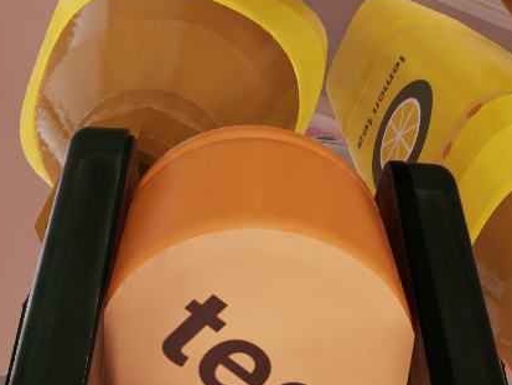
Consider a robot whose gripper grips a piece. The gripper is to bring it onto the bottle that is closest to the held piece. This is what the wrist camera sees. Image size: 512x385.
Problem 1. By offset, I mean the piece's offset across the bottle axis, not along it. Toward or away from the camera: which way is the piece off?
Toward the camera

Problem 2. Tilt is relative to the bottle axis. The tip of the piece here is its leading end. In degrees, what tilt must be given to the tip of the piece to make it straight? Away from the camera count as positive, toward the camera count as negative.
+5°

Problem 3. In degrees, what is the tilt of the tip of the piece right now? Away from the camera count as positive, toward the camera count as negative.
-5°

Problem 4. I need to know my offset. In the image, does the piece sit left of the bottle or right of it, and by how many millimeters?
Right of it, 15.9 mm

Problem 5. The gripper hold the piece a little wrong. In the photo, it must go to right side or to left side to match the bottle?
Left side

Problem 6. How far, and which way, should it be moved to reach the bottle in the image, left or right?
15.9 mm left
